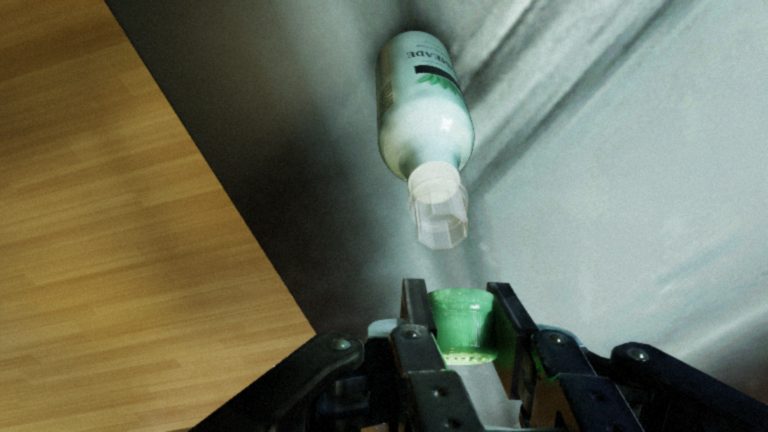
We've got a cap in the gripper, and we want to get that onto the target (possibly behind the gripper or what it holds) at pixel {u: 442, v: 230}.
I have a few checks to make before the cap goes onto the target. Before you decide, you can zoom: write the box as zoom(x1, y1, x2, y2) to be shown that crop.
zoom(310, 150, 540, 380)
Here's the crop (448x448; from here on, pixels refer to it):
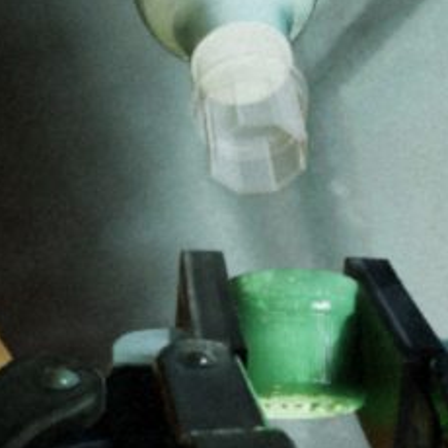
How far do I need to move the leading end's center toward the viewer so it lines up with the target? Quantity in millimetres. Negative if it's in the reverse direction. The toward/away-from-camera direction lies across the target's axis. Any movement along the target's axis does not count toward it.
0.3
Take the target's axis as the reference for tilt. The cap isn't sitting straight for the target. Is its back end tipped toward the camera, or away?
Away
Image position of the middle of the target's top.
[258, 157]
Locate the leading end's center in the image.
[285, 290]
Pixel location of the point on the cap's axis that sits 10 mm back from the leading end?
[289, 348]
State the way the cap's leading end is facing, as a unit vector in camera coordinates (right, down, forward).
[0.01, -0.90, 0.44]
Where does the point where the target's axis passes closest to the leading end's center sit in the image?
[282, 289]
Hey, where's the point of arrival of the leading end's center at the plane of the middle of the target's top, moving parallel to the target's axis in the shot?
[260, 158]
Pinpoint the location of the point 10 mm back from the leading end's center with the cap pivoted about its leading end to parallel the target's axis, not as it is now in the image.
[294, 336]
